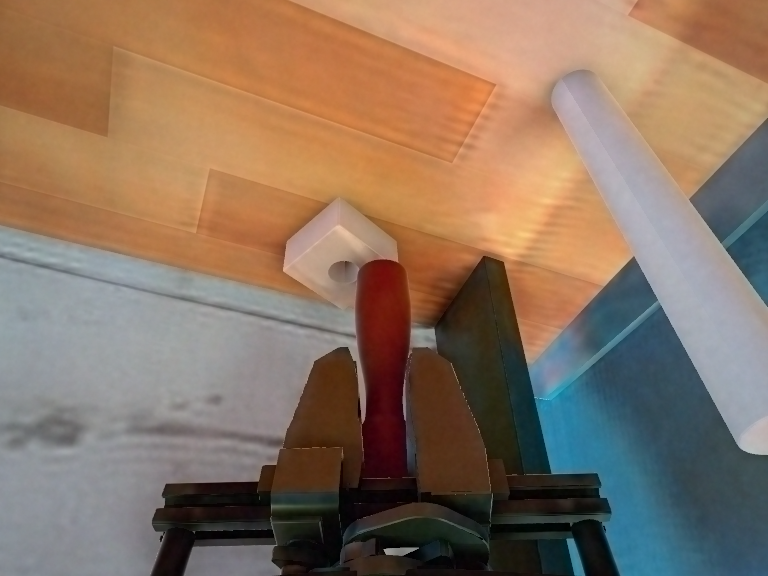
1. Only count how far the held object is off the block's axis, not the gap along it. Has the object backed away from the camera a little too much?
No
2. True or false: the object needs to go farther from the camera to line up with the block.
True
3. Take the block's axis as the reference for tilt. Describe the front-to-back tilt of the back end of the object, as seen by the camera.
Leaning away from the camera
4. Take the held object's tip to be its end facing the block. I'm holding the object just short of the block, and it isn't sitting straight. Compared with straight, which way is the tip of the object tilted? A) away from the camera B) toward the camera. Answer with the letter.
B
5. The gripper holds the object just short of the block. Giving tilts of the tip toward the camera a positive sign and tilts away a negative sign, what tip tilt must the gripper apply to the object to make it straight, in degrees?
-7°
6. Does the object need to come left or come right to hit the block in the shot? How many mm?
Left, 14.3 mm
